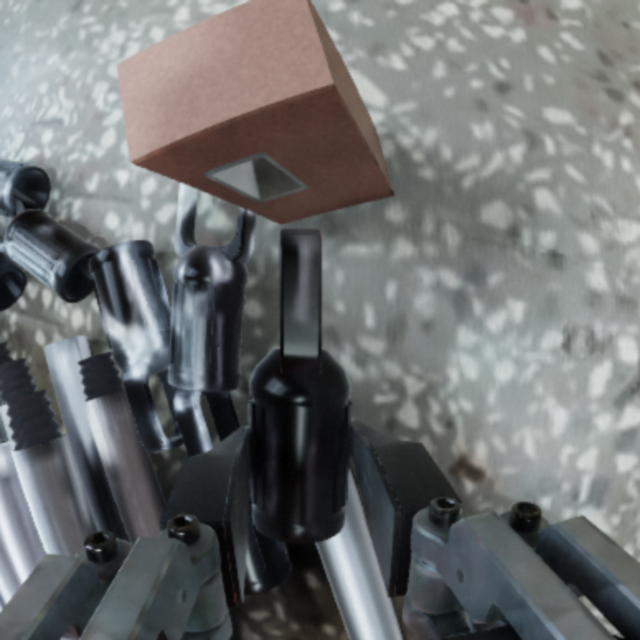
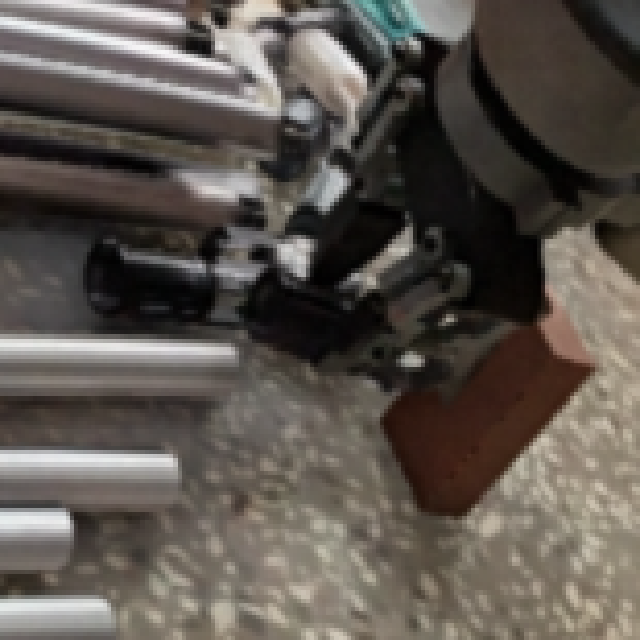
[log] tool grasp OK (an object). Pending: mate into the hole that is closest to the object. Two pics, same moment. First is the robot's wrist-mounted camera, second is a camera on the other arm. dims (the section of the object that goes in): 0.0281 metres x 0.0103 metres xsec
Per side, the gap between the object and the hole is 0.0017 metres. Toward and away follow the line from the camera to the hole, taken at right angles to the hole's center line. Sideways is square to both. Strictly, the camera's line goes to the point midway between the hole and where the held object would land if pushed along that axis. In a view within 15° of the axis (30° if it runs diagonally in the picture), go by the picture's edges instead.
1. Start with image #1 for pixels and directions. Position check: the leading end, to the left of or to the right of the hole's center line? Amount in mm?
right, 7.1 mm
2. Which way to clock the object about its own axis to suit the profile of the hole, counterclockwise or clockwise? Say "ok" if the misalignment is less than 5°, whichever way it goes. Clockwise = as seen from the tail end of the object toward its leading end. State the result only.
counterclockwise
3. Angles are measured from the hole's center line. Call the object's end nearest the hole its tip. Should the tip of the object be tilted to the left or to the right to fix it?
The tip should be tilted to the left.
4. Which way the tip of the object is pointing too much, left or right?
It points too much to the right.
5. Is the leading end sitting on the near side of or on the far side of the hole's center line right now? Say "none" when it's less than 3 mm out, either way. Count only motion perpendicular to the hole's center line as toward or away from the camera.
none
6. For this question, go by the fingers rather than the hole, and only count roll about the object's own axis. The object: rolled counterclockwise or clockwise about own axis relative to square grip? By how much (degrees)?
counterclockwise, 2°
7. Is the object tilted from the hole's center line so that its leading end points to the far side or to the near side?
near side
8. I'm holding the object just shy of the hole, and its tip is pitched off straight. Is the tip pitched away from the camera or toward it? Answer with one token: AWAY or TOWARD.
TOWARD
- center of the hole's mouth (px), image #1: (261, 181)
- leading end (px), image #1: (300, 231)
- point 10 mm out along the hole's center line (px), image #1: (268, 216)
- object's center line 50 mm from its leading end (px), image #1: (295, 417)
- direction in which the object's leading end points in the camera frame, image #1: [0.02, -0.98, -0.22]
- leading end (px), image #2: (439, 372)
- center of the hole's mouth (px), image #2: (464, 359)
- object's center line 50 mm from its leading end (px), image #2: (336, 327)
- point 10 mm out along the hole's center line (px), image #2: (447, 354)
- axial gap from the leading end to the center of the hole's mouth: 15.5 mm
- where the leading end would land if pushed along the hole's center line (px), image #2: (465, 379)
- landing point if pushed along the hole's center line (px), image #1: (287, 177)
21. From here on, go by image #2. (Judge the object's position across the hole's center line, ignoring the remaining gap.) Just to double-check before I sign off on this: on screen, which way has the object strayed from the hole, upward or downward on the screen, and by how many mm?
Downward, 7.0 mm
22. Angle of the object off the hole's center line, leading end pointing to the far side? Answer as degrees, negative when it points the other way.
-11
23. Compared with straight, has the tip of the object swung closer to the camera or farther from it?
closer
